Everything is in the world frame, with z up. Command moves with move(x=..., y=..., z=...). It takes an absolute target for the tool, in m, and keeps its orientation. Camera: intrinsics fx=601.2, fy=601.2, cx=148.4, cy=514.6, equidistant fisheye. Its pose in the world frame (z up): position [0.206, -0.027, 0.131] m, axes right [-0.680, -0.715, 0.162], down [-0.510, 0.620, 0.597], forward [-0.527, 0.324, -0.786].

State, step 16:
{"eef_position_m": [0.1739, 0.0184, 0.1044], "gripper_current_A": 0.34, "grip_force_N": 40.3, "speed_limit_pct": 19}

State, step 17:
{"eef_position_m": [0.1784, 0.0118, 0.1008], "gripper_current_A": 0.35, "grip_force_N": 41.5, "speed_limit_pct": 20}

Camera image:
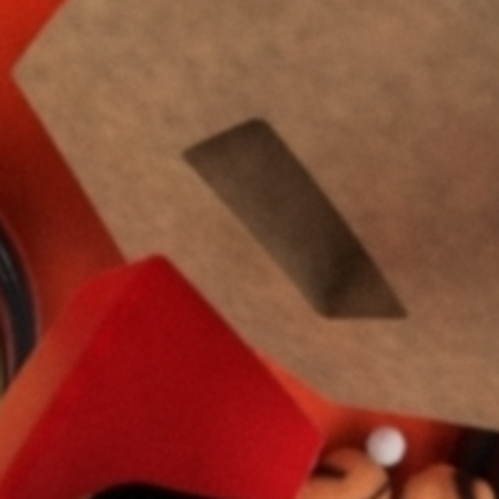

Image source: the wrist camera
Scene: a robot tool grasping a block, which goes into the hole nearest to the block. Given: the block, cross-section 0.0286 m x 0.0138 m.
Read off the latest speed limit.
20%
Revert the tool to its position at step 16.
move(x=0.1739, y=0.0184, z=0.1044)
